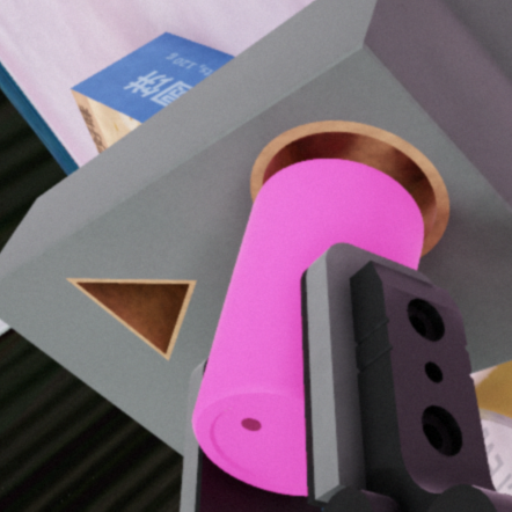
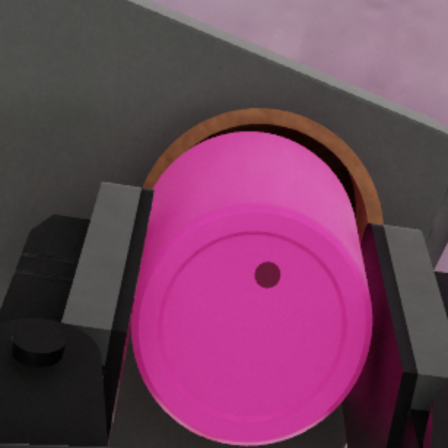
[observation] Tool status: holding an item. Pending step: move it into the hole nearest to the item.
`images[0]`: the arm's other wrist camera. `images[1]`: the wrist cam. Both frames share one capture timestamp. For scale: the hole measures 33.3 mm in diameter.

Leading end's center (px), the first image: (337,225)
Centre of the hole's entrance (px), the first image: (347,201)
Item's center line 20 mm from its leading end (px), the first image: (318,306)
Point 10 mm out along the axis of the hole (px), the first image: (337,238)
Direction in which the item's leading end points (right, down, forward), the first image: [0.18, -0.64, 0.75]
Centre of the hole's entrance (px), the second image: (259,233)
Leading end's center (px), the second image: (248,238)
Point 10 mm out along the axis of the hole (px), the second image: (260,246)
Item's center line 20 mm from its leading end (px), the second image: (253,271)
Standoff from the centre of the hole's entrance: 5.2 mm
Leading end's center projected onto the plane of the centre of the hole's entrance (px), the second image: (248,231)
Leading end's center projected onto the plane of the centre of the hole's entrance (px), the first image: (342,206)
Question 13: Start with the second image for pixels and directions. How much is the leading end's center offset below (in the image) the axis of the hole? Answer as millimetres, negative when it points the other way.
-0.2
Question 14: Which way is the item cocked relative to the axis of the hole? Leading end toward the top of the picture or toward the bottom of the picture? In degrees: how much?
Up, 2°
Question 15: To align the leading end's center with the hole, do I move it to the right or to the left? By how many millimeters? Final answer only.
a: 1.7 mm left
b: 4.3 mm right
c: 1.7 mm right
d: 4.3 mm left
c
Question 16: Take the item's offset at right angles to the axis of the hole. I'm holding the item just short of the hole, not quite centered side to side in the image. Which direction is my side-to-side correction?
Rightward.
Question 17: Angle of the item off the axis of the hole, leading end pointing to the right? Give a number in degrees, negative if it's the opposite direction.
-2
